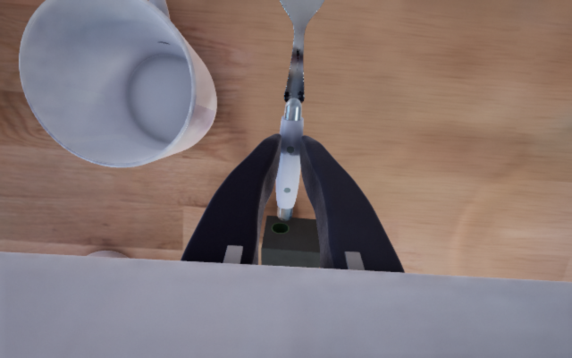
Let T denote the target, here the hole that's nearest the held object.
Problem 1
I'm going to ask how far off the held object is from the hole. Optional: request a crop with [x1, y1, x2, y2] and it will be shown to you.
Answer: [230, 160, 330, 260]
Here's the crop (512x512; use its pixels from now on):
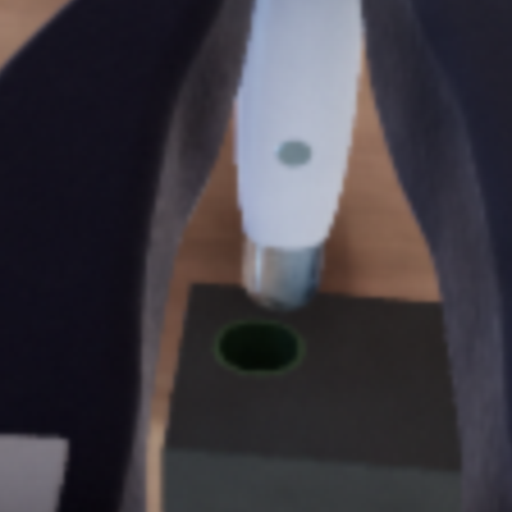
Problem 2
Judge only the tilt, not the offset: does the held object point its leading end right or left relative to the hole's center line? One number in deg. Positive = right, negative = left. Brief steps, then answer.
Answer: Leading end at (280,303)
50 mm back along its center line: (299,60)
If it were straight, that would be at (300,58)
The difference has a component of 0.7 px left
At about 7.08 px/mm, that's 0.7 / 7.08 = 0.1 mm
Its back end leans asin(0.1 / 50) = 0° that way
Answer: 0
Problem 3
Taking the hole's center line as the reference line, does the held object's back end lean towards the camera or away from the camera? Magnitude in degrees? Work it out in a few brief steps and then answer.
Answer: If it were straight, the held object would be seen about 43° from end-on
It's seen about 43° from end-on
Its back end leans 43 - 43 = 0°
Answer: 0 degrees
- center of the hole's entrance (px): (258,347)
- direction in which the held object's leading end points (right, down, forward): [-0.06, 0.79, 0.60]
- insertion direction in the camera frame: [-0.06, 0.80, 0.60]
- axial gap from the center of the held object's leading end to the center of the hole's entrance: 11.1 mm
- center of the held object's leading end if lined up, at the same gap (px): (262,302)
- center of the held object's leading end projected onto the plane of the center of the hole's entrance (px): (276,348)
